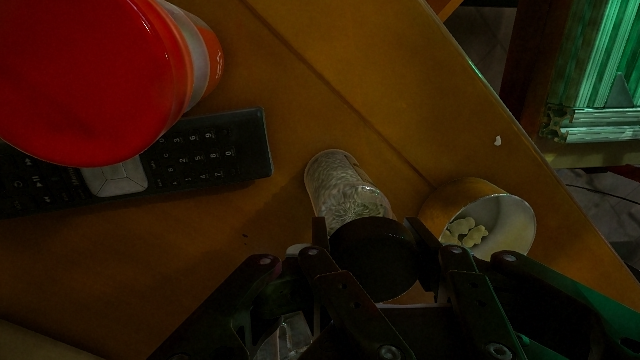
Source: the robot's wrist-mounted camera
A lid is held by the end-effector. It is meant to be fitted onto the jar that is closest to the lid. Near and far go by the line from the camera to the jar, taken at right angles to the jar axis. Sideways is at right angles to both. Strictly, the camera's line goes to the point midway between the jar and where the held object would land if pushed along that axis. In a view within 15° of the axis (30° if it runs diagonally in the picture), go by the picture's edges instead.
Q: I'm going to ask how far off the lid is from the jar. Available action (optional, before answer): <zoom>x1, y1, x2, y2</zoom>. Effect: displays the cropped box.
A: <zoom>240, 140, 430, 330</zoom>
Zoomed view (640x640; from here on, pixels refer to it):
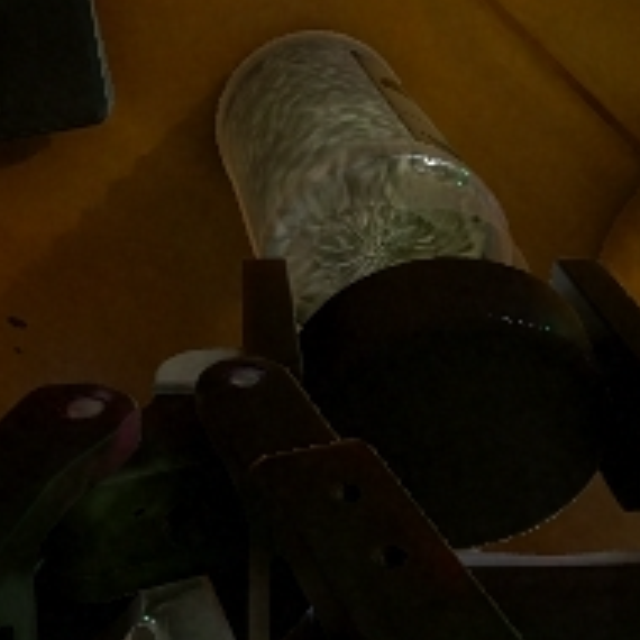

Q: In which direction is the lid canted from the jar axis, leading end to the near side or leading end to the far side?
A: near side

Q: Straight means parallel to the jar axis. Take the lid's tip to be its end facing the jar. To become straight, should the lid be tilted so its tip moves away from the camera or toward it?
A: It should be tilted so its tip moves away from the camera.
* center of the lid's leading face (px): (435, 379)

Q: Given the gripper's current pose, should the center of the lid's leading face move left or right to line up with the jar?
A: right
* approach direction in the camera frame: [-0.16, -0.38, 0.91]
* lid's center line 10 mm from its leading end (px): (447, 429)
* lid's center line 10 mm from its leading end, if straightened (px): (457, 421)
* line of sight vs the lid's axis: 44°
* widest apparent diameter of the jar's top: 255 px
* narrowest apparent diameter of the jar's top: 212 px
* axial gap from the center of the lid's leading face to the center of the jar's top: 0.029 m
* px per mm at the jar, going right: 5.8

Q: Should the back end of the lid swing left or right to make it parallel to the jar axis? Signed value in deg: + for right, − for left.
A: 10

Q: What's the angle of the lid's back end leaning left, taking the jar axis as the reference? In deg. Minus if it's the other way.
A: 10
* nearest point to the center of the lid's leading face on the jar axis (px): (444, 375)
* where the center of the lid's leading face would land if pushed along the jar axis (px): (384, 278)
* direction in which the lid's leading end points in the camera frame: [-0.03, -0.50, 0.87]
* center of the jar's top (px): (391, 275)
